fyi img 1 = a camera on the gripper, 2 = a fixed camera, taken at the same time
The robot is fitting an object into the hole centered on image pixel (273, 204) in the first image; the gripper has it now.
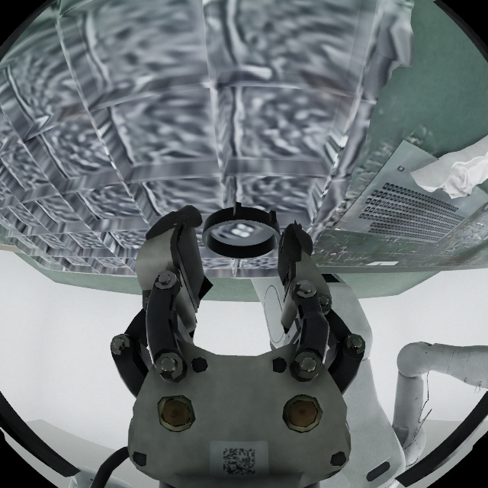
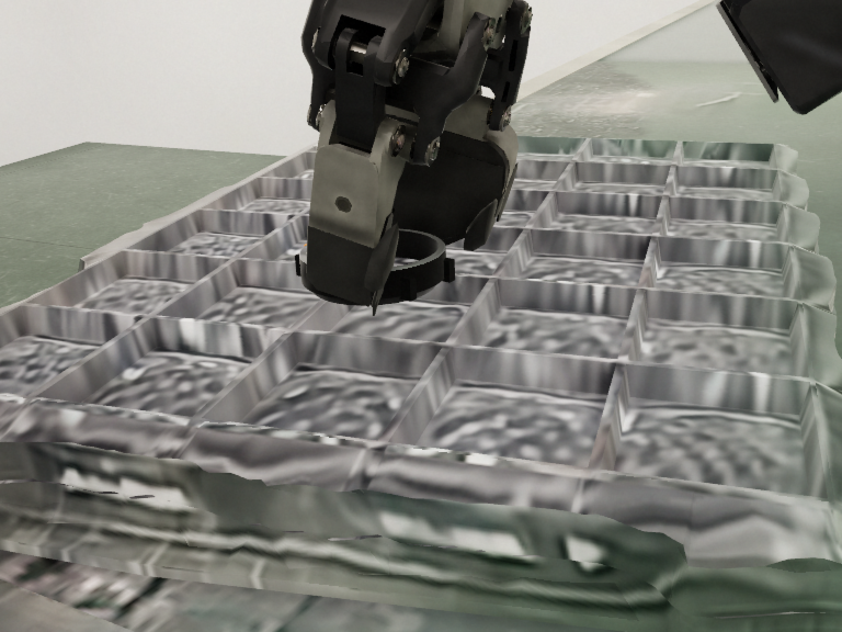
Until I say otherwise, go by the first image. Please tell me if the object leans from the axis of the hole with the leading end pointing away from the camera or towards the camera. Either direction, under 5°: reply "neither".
neither
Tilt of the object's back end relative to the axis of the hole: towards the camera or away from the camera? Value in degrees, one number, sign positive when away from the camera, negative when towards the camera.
1
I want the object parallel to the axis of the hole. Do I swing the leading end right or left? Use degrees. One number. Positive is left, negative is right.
1
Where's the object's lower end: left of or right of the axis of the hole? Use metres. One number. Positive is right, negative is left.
-0.0223
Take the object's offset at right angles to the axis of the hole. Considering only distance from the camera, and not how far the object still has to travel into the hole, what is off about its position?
It is too close to the camera
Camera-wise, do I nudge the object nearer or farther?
farther
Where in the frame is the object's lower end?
(241, 226)
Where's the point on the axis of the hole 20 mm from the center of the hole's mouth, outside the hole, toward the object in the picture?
(276, 227)
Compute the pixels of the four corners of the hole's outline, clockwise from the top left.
(224, 176), (327, 178), (308, 225), (229, 226)
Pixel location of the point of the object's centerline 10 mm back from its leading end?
(241, 240)
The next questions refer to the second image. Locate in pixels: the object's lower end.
(374, 283)
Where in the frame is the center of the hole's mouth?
(330, 379)
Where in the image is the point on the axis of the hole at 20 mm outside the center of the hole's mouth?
(326, 321)
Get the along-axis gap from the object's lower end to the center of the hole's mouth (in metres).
0.0247
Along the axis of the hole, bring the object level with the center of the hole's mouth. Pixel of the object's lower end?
(378, 352)
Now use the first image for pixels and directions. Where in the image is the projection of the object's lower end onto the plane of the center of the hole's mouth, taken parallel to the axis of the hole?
(241, 197)
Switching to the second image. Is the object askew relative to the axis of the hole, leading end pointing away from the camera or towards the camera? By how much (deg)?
1° towards
